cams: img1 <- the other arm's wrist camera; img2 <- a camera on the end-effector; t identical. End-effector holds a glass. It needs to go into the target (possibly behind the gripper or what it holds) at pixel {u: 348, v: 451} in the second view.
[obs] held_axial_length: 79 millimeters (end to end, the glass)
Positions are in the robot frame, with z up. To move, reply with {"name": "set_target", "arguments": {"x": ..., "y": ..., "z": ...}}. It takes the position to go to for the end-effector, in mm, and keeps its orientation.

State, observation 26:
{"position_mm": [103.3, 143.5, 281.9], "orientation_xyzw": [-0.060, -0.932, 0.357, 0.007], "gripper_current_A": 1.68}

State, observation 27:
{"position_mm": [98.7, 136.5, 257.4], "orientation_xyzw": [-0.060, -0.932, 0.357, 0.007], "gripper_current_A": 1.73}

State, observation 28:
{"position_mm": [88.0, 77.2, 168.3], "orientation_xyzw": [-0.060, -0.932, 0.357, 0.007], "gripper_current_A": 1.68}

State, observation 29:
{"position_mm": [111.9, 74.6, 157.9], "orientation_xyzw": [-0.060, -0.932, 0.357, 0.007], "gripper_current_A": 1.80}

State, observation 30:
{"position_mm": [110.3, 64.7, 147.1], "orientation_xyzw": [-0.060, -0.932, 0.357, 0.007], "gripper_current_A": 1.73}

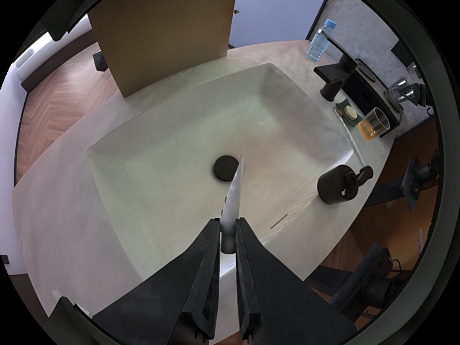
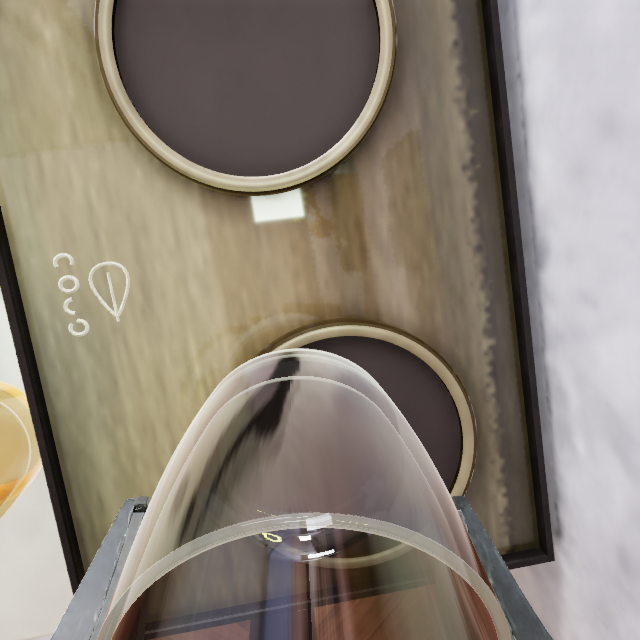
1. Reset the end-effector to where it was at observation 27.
{"name": "set_target", "arguments": {"x": 98.7, "y": 136.5, "z": 257.4}}
